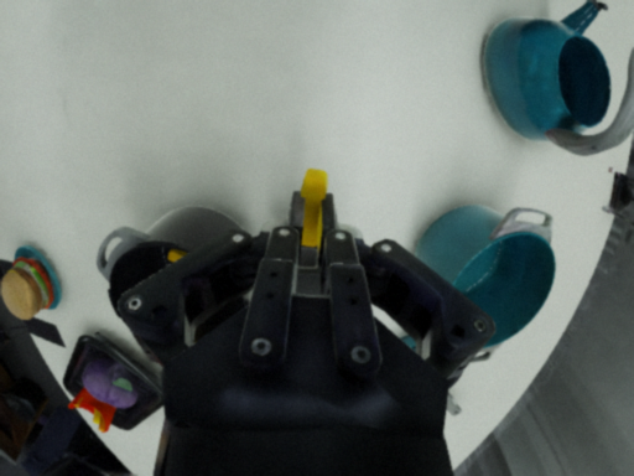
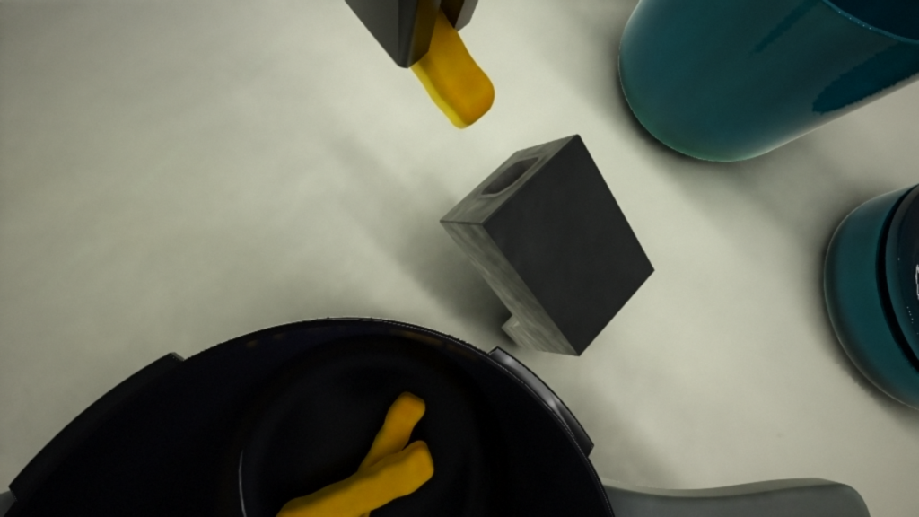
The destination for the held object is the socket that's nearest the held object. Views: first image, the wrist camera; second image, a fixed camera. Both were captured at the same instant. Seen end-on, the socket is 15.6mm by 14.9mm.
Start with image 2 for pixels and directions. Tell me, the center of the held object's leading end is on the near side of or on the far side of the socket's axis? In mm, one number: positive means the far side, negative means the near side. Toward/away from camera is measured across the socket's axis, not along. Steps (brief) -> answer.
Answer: Image 2: leading end at (478, 120), socket at (508, 176)
Image 1: leading end at (309, 241), socket at (305, 257)
Let g be the gap along the axis, d the offset away from image 2's camera, and s the offset to the right in image 2
s ≈ 1.5 mm
In image 2 it looks 16.6 mm out along the axis: 0.97 g + 0.25 d = 16.6
In image 1 it looks 10.4 mm out along the axis: 0.61 g + 0.71 d - 0.36 s = 10.4
Solving: g = 16.9 mm, d = 0.9 mm
=> 0.9
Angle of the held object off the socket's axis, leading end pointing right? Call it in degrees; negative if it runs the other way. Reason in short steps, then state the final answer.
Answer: Leading end at (478, 120)
20 mm back along its center line: (433, 47)
If it were straight, that would be at (431, 49)
The difference has a component of 2.9 px right
At about 4.28 px/mm, that's 2.9 / 4.28 = 0.7 mm
Its rear end leans asin(0.7 / 20) = 2° that way, so its leading end points left
=> -2
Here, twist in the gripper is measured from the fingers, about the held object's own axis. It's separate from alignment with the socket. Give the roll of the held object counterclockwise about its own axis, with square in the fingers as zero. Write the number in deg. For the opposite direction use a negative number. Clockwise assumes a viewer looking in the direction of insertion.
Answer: -8
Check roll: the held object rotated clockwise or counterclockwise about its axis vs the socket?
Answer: Clockwise
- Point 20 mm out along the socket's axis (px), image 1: (306, 238)
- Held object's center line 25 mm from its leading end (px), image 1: (311, 213)
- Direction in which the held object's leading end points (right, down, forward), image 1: [-0.08, 0.62, 0.78]
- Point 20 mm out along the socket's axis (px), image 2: (466, 113)
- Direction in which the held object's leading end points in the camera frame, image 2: [0.56, 0.74, 0.38]
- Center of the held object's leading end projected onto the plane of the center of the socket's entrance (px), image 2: (512, 172)
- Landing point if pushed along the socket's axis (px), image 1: (307, 257)
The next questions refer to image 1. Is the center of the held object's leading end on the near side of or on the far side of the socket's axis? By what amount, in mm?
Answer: 0.3 mm to the far side
